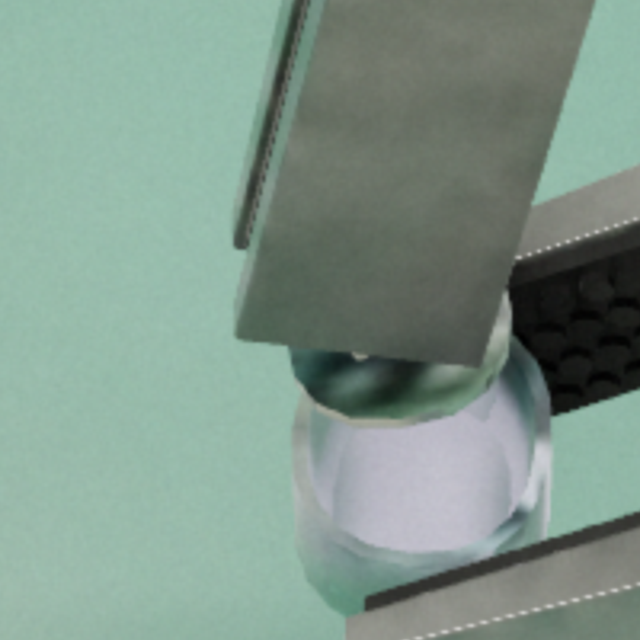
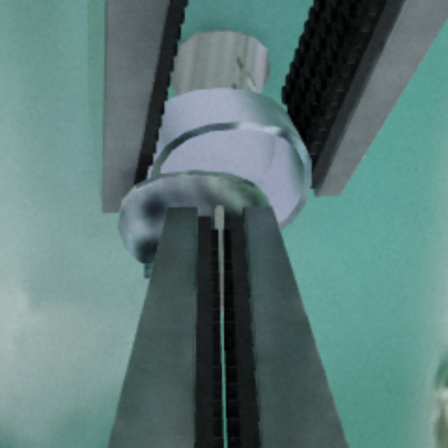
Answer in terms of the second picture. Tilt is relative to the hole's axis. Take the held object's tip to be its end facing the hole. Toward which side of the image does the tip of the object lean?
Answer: Right
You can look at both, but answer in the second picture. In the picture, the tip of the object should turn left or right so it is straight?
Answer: left
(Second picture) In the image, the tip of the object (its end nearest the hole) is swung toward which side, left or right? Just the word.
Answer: right
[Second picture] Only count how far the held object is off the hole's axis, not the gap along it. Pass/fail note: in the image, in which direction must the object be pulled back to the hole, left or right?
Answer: Right
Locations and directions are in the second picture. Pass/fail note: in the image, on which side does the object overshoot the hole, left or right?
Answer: Left
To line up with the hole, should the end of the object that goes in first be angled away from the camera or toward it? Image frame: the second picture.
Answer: away
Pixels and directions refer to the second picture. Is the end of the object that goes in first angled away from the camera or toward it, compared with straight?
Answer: toward
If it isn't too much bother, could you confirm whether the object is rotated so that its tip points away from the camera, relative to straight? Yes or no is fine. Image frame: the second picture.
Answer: No
